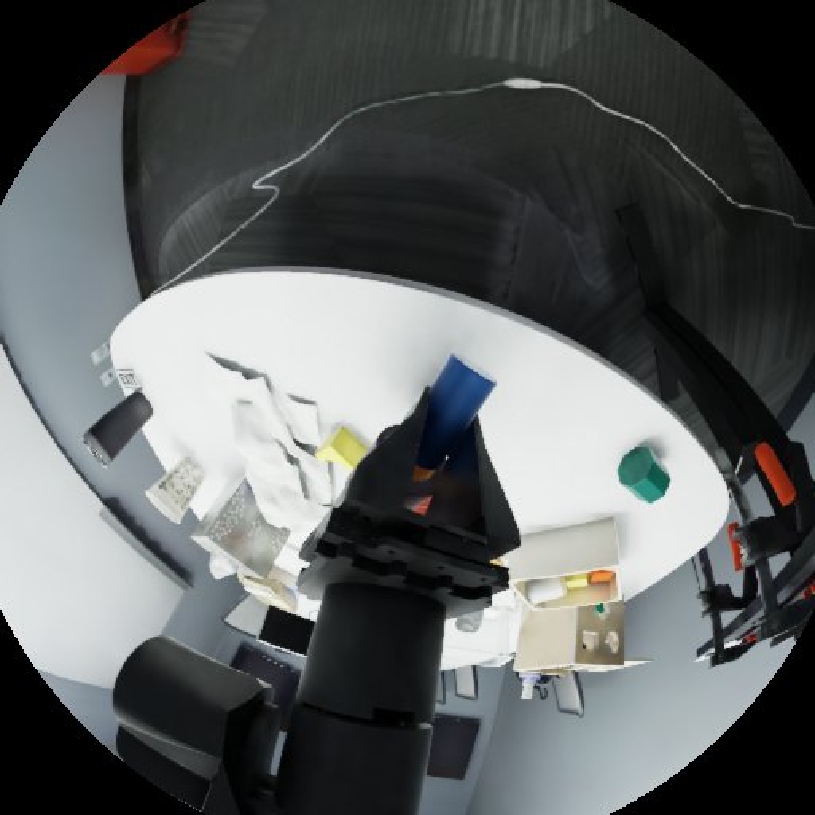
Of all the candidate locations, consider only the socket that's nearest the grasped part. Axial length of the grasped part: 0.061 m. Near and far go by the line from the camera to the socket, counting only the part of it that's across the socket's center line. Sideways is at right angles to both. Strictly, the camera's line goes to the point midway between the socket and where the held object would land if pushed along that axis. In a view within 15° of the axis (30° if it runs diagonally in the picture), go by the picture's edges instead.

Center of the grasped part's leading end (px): [418, 453]
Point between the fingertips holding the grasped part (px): [448, 406]
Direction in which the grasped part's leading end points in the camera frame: [-0.49, 0.80, 0.35]
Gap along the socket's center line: 8.3 mm
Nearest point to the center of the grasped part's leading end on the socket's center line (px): [420, 451]
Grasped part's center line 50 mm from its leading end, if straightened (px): [468, 402]
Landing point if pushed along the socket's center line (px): [411, 460]
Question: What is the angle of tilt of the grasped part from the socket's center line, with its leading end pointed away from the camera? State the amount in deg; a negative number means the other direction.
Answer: -19
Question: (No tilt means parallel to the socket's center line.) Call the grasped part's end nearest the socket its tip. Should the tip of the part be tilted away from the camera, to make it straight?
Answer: Yes
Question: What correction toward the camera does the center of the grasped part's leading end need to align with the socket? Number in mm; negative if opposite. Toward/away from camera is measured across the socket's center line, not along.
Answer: -2.6
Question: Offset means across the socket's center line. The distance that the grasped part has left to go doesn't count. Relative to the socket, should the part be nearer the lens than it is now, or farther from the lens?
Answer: Farther
